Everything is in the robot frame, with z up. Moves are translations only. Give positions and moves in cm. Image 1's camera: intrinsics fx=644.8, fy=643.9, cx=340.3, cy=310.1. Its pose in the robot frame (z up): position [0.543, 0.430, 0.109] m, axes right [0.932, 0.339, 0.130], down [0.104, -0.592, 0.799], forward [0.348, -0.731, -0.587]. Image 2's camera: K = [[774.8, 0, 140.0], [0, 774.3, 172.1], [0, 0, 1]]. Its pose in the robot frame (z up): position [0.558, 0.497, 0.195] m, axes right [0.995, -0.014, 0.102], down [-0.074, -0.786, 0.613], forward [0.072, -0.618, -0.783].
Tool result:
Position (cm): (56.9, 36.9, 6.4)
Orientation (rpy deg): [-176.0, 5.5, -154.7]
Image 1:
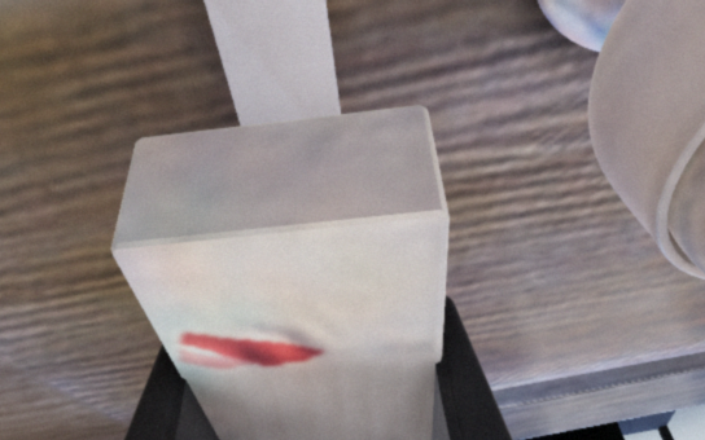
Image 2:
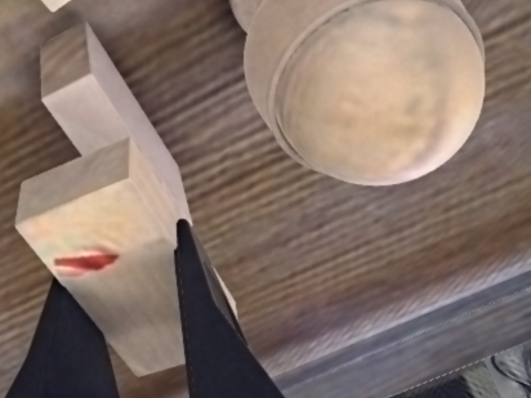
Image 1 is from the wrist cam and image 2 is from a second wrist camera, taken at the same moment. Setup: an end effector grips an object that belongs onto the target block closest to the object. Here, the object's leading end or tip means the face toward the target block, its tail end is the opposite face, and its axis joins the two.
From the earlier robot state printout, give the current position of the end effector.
(56.9, 36.9, 6.4)
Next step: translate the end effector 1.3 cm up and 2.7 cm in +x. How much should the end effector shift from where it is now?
(2.7, 0.0, 1.3)
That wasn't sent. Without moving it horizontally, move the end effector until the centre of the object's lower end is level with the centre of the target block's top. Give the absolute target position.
(56.9, 36.9, 3.6)
